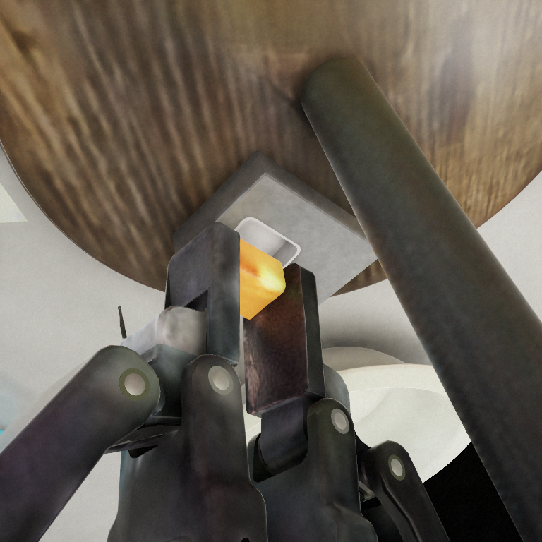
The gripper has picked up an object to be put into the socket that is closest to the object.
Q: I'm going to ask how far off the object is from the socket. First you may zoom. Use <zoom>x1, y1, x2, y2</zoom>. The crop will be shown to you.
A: <zoom>110, 120, 340, 350</zoom>
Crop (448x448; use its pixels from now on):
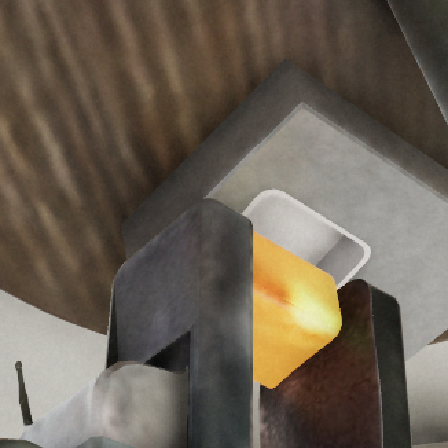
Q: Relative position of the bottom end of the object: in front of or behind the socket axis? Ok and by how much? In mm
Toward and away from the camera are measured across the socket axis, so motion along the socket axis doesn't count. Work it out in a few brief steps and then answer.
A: Leading end at (252, 275), socket at (288, 258)
Gap along the axis ≈ 11.9 mm
Pushed straight in, it lands at (235, 218)
Its miss has a component of 53.6 px toward the viewer
Scale that way ≈ 4.67 px/mm
Offset = 53.6 / 4.67 = 11.5 mm
Final answer: 11.5 mm in front
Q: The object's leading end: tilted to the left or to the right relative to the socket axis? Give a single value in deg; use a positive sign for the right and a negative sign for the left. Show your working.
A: Leading end at (252, 275)
10 mm back along its center line: (263, 331)
If it were straight, that would be at (266, 328)
The difference has a component of 3.9 px to the left
At about 7.49 px/mm, that's 3.9 / 7.49 = 0.5 mm
Its back end leans asin(0.5 / 10) = 3° that way, so its leading end points to the right
Final answer: 3
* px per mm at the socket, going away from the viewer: 4.4
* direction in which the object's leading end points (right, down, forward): [-0.19, -0.75, 0.63]
